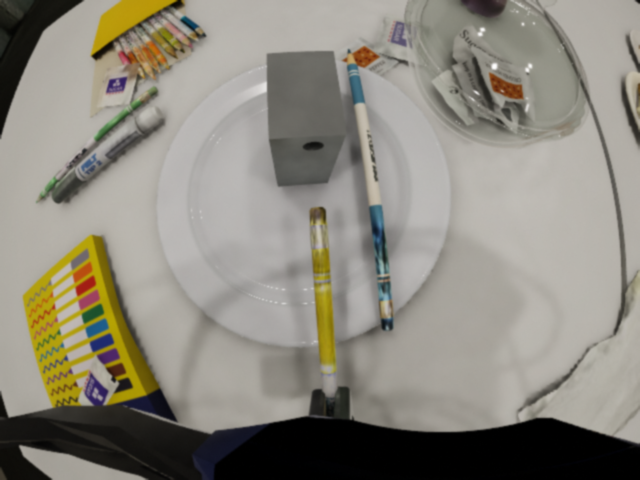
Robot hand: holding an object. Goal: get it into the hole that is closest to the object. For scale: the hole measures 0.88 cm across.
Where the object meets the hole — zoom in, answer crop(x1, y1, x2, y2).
crop(230, 90, 410, 270)
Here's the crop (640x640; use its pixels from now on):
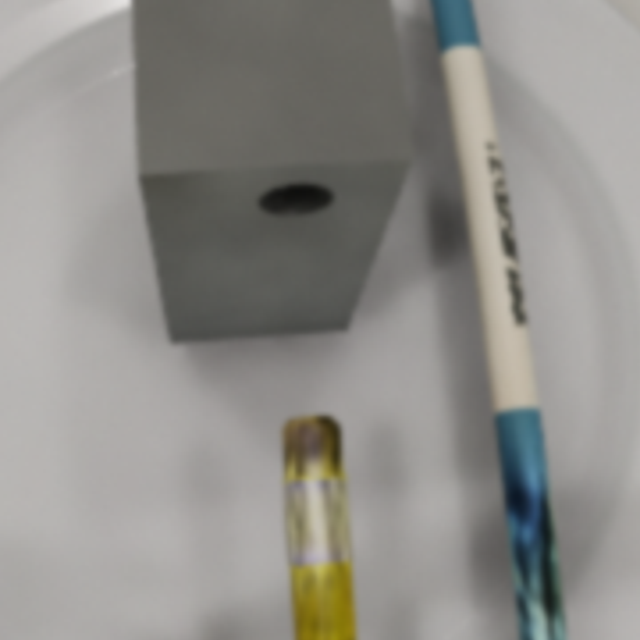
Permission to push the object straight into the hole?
No. Swing the object's tail end 6 degrees closer to the camera, pivoting on its leading end. Move the object 1 mm right and 5 mm closer to the camera. Then push it straight in.
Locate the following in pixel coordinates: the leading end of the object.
(310, 418)
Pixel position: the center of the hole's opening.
(296, 200)
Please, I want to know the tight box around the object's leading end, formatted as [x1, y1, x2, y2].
[281, 415, 339, 422]
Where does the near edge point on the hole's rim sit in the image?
(294, 184)
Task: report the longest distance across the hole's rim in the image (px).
76 px
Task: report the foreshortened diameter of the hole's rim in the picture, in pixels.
30 px
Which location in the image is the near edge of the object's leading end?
(309, 415)
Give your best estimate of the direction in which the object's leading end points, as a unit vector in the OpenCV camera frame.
[-0.07, -1.00, -0.02]
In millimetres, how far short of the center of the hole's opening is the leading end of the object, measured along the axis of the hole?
25 mm
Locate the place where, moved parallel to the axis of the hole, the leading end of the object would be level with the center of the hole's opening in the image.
(291, 218)
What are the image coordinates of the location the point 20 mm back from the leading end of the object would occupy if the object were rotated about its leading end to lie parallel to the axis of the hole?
(326, 589)
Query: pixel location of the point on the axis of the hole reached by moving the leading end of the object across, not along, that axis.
(316, 408)
